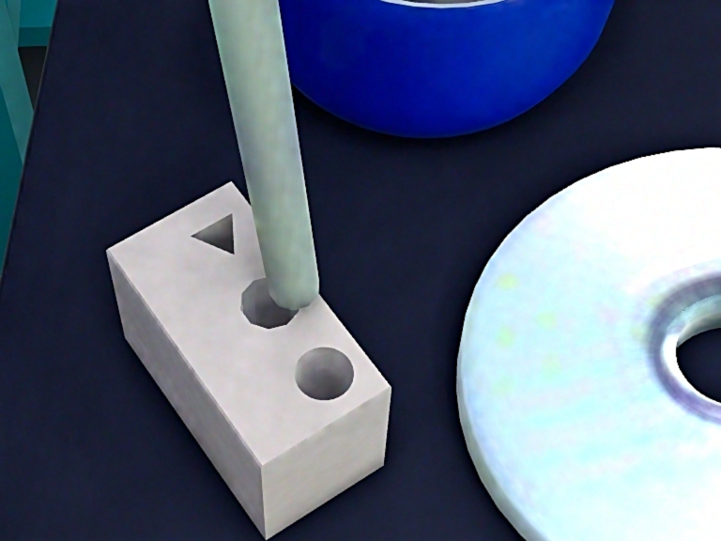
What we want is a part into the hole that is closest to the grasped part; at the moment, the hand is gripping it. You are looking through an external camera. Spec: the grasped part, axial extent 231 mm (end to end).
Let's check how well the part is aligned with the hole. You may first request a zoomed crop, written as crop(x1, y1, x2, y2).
crop(190, 190, 380, 380)
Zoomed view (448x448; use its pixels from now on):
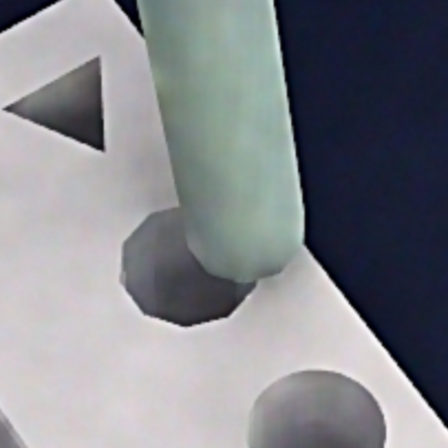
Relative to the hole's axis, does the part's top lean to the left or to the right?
Left
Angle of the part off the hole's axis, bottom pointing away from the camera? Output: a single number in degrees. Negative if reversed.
1
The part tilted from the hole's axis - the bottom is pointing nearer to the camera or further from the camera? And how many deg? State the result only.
1 deg further
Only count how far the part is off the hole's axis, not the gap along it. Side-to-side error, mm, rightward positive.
6.2 mm
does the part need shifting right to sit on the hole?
no
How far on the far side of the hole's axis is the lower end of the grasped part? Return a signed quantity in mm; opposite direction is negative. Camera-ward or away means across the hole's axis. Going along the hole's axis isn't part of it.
3.1
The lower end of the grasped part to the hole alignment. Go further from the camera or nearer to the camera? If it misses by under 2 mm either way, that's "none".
Nearer
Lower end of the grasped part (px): (246, 230)
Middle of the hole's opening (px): (189, 264)
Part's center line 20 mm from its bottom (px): (229, 138)
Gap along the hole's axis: 1.6 mm
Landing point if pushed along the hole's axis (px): (246, 237)
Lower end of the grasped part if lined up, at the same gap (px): (189, 257)
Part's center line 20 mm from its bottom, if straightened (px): (244, 133)
